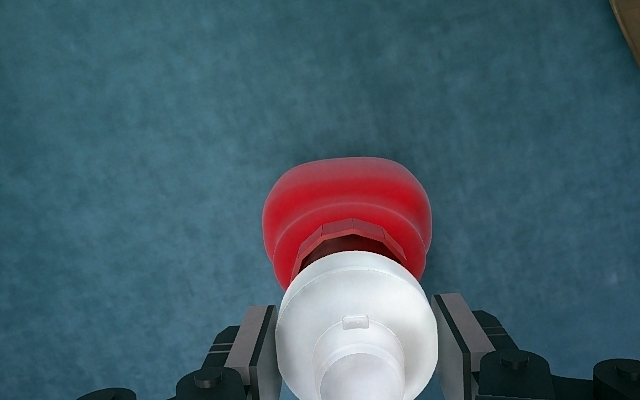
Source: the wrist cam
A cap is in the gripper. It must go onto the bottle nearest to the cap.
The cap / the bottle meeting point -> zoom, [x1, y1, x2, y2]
[220, 130, 490, 400]
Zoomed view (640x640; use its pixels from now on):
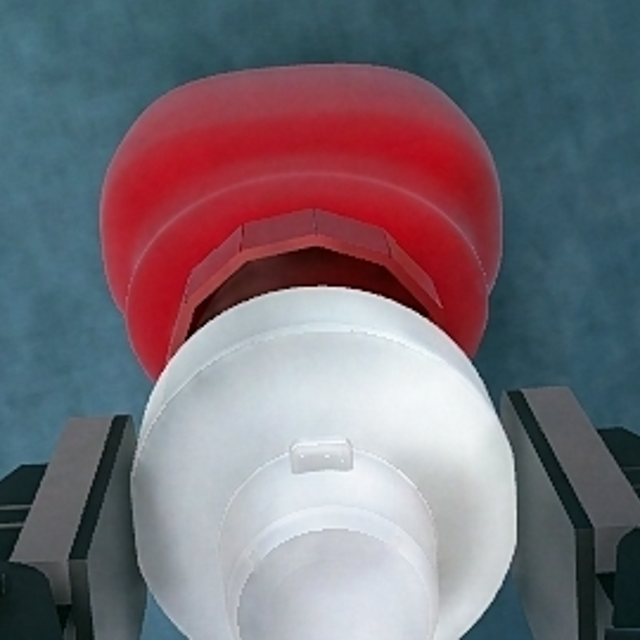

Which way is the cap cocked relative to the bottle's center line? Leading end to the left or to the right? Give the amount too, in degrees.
0°

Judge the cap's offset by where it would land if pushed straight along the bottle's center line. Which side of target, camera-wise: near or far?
Far.

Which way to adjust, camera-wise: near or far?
Near.
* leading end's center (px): (318, 457)
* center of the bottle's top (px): (311, 377)
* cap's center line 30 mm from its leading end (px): (330, 587)
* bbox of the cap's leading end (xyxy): [139, 285, 497, 620]
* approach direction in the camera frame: [0.03, -0.20, 0.98]
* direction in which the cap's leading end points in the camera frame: [0.02, -0.21, 0.98]

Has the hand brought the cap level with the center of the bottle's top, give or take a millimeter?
no
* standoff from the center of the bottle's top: 9.7 mm
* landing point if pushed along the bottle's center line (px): (316, 424)
